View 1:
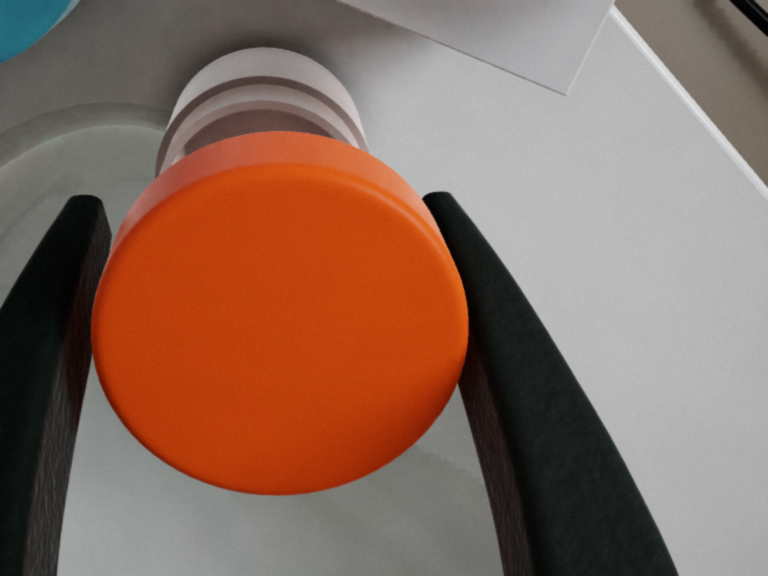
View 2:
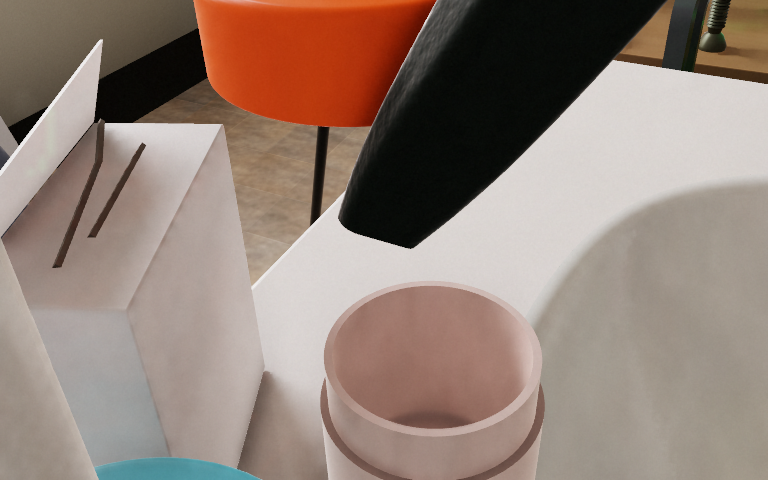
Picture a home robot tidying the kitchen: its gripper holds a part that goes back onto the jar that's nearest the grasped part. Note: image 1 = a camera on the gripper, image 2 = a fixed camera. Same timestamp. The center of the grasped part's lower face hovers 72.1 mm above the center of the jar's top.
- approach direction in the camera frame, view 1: [-0.10, -0.44, 0.89]
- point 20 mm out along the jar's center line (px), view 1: (263, 238)
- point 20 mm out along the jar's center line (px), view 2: (432, 283)
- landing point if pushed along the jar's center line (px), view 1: (281, 157)
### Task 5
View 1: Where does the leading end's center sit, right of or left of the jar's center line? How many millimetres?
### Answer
3.7 mm right
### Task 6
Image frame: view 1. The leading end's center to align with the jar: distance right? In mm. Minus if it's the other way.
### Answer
-3.7
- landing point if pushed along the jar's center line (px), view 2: (377, 349)
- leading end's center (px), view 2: (364, 56)
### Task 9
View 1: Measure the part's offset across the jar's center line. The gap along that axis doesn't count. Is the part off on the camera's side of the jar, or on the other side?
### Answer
the camera's side
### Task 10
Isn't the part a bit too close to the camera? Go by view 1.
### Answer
Yes
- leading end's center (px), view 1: (282, 295)
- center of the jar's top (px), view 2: (432, 349)
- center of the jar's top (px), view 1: (264, 205)
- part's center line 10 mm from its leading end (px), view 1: (283, 324)
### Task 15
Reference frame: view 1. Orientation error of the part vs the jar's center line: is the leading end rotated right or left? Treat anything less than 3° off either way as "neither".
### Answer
neither
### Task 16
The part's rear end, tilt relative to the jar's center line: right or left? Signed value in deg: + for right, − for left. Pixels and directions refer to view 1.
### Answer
1
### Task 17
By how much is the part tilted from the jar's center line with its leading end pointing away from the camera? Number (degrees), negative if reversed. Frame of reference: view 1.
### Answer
0
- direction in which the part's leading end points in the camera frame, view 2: [0.04, 0.81, 0.58]
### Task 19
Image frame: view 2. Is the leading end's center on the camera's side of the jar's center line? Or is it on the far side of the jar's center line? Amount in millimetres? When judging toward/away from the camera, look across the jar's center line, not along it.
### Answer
0.5 mm to the far side
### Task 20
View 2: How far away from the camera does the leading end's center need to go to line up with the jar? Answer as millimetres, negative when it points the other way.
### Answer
-0.5
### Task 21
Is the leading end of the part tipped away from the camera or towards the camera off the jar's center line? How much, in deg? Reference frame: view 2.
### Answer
1° towards
